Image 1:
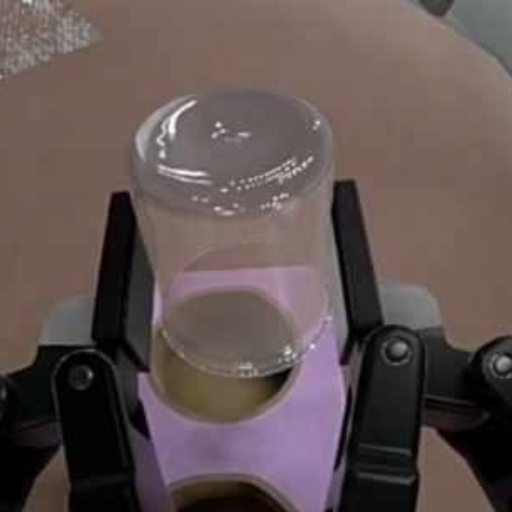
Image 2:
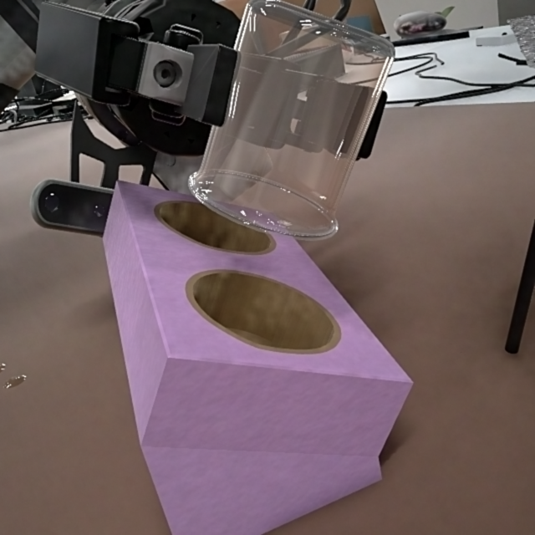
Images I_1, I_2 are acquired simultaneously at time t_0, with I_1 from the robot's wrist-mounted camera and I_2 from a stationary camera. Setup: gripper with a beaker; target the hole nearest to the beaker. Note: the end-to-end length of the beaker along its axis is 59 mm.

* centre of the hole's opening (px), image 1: [223, 348]
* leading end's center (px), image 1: [246, 300]
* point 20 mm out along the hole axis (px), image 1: [215, 317]
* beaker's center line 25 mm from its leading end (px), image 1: [239, 241]
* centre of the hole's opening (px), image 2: [264, 308]
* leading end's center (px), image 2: [262, 206]
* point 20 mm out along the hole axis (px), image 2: [282, 256]
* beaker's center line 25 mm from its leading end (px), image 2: [287, 131]
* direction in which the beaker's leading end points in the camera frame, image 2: [-0.31, 0.87, 0.39]
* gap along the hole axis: 34 mm
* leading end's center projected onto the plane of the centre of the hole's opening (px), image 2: [231, 299]
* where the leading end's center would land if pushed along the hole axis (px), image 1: [254, 356]

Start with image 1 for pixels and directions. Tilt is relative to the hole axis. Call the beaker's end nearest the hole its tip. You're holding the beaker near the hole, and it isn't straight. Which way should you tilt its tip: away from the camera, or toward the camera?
away

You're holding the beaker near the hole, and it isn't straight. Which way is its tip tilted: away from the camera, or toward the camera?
toward

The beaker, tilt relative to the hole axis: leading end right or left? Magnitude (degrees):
left, 1.2 deg

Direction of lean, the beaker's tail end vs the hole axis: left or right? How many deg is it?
right, 1.2 deg

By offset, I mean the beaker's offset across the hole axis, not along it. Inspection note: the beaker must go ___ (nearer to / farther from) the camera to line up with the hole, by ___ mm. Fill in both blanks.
Farther from, 5 mm

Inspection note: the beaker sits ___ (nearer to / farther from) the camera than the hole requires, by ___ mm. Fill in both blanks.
Nearer to, 5 mm
